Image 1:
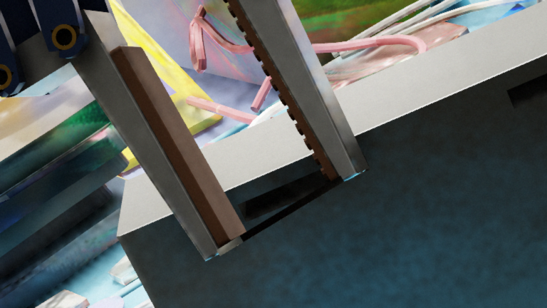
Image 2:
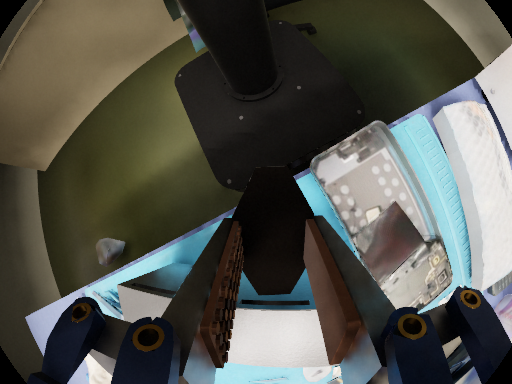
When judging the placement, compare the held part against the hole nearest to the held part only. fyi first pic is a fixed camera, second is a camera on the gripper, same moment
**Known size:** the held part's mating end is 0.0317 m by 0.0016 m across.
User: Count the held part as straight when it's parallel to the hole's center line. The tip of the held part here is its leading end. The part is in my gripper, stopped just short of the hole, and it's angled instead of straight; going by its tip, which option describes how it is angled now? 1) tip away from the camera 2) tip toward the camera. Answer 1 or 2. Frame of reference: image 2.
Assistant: 1
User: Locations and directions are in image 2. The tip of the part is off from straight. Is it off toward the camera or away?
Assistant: away
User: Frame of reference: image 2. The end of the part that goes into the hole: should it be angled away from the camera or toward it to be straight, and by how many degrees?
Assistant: Toward the camera, 21°
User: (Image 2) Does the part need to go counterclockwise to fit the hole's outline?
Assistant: No
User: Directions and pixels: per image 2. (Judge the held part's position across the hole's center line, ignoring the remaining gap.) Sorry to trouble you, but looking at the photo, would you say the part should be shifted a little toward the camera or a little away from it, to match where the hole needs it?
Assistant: toward
